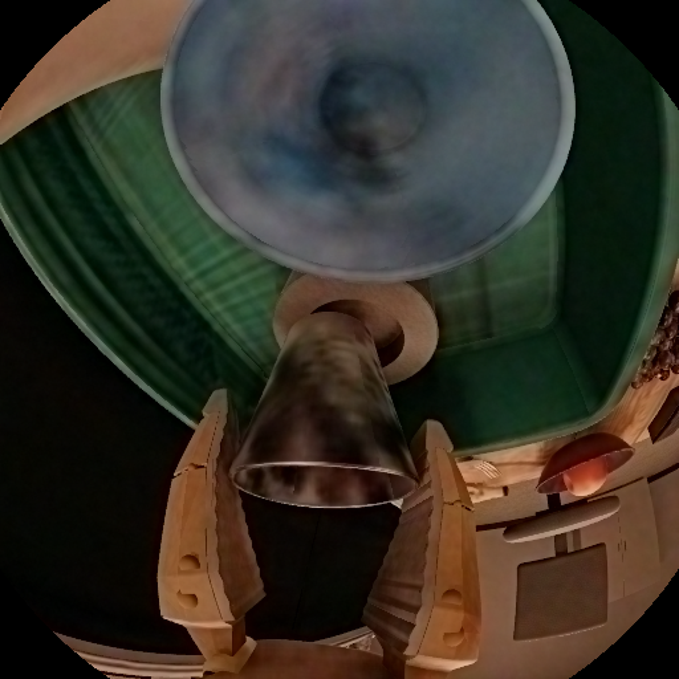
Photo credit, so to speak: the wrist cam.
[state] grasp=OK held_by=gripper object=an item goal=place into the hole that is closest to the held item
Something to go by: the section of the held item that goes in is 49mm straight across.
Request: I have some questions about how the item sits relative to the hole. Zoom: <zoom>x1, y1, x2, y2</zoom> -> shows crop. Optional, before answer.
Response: <zoom>120, 230, 500, 610</zoom>
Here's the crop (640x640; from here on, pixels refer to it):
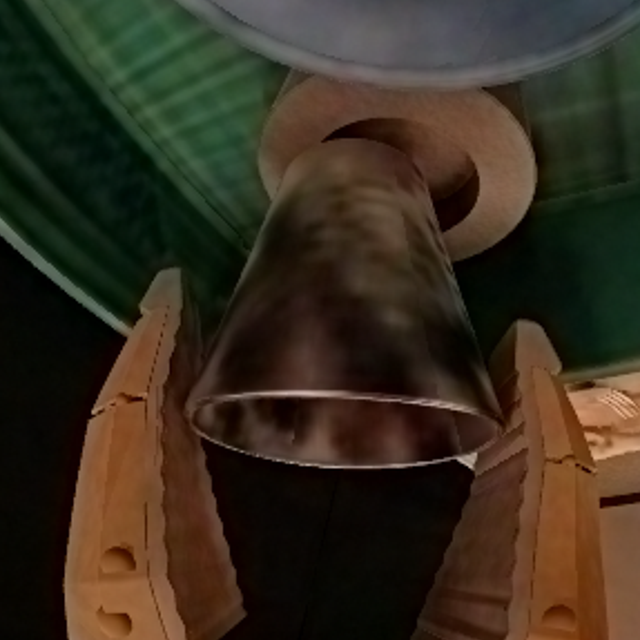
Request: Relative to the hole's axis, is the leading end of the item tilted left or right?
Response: Left
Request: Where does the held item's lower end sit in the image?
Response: [353, 189]
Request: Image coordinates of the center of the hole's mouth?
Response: [393, 186]
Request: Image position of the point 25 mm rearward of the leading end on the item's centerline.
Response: [350, 255]
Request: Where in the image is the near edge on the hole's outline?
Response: [409, 119]
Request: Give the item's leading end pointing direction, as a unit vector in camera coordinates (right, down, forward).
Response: [0.01, -0.72, 0.69]
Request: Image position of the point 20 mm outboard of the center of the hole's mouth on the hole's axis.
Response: [386, 235]
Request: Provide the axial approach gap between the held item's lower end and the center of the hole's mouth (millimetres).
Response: 4
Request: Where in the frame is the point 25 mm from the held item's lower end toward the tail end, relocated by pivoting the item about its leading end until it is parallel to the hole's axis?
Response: [338, 253]
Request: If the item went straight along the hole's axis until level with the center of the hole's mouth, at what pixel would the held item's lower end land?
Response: [356, 179]
